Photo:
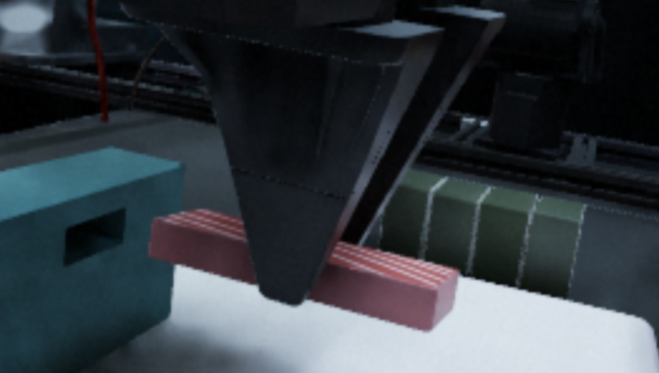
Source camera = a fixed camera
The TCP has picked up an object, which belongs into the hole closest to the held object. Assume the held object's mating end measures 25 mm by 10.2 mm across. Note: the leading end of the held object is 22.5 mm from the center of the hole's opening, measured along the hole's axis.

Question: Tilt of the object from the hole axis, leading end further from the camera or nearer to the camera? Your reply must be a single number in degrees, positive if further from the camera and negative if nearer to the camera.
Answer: 1
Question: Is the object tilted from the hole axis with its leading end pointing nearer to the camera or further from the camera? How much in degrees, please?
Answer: further, 1°
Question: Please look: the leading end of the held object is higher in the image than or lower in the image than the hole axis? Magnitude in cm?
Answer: higher, 0.7 cm
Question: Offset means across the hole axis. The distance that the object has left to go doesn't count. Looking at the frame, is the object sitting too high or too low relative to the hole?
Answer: Too high
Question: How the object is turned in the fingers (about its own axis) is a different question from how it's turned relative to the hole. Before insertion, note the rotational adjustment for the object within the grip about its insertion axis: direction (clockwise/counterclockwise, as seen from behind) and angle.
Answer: Counterclockwise, 10°
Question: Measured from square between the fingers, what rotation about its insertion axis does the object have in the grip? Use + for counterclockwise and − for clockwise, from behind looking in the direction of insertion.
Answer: -10°
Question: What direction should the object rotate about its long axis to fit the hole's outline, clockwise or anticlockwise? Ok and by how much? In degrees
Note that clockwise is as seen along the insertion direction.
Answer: anticlockwise, 6°
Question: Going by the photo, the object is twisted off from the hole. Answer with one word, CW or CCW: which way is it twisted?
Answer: CW
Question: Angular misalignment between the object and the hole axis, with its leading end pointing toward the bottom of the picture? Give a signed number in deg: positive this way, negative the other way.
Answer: 0
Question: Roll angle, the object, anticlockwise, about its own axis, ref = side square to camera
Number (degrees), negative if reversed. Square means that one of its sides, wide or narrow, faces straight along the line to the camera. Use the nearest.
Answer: 15
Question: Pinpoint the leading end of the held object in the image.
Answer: [175, 231]
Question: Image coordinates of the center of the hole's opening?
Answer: [96, 235]
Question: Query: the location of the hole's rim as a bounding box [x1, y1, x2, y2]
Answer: [63, 207, 126, 267]
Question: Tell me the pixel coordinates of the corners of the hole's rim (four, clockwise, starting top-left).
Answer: [66, 227], [126, 207], [123, 242], [63, 267]
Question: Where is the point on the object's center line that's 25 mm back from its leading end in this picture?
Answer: [257, 252]
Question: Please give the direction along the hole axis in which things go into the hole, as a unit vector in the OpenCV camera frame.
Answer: [-0.93, -0.18, 0.34]
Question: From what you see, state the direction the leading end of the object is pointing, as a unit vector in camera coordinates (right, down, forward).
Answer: [-0.92, -0.17, 0.36]
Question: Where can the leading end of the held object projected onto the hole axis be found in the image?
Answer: [166, 254]
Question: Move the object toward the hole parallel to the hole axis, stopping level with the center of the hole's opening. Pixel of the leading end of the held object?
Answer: [106, 213]
